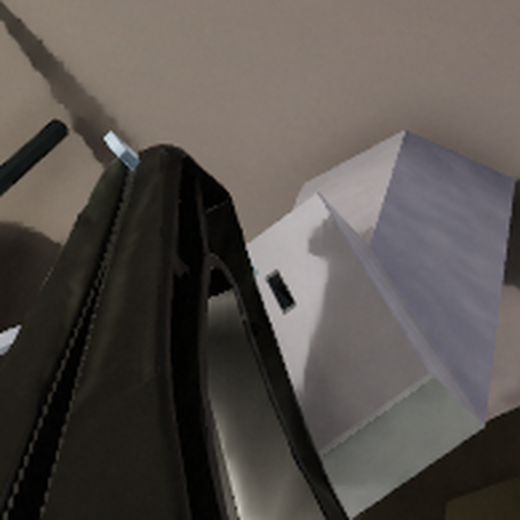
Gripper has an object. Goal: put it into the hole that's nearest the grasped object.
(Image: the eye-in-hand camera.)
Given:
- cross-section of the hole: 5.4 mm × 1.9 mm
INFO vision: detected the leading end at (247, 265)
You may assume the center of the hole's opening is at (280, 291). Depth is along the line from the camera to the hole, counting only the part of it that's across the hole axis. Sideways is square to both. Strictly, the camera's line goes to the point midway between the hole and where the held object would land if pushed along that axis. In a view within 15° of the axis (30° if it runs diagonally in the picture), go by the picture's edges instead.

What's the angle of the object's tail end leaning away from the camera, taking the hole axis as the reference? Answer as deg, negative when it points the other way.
0
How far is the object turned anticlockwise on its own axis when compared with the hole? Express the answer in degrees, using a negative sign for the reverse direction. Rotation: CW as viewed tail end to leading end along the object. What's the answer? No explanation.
+11
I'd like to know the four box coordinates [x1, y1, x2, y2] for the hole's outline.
[267, 272, 294, 311]
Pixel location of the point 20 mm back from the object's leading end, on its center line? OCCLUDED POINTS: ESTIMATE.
(166, 191)
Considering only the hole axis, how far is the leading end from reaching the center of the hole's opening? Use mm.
9.0 mm
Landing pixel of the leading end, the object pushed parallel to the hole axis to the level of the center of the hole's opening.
(280, 294)
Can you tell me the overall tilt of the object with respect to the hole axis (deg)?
0
